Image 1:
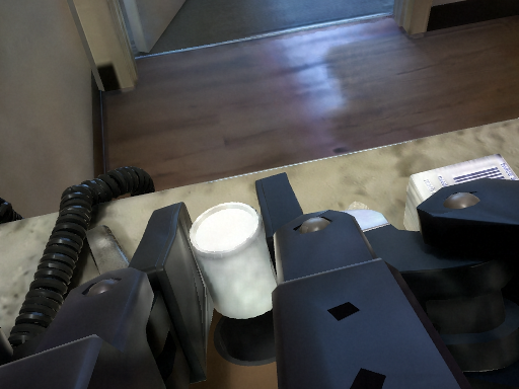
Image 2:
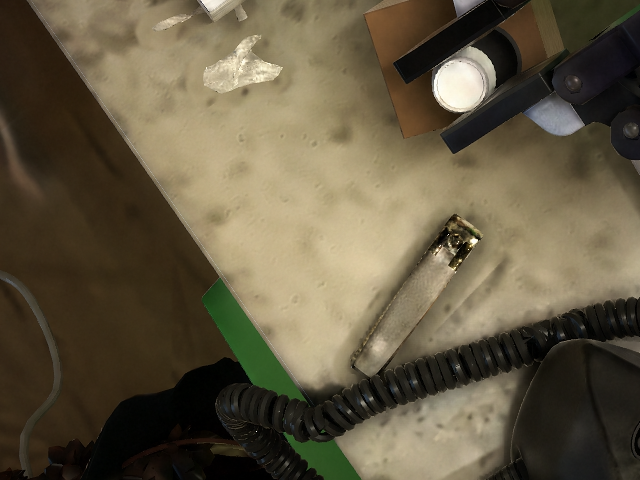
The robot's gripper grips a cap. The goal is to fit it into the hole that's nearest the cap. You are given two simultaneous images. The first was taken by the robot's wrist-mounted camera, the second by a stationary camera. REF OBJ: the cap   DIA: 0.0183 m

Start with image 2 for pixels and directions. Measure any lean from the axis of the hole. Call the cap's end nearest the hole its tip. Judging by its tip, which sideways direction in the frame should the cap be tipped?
Right

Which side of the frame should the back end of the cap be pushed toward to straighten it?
Left

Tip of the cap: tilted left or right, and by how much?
Left by 9°

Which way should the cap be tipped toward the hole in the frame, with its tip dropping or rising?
rising

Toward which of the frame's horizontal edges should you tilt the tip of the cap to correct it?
Toward the top edge

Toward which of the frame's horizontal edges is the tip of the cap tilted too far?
Toward the bottom edge

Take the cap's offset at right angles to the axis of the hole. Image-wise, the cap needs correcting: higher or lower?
Higher

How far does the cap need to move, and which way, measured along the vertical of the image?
3 mm toward the top

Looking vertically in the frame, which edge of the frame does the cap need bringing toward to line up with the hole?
The top edge

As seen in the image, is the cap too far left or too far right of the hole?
Too far left
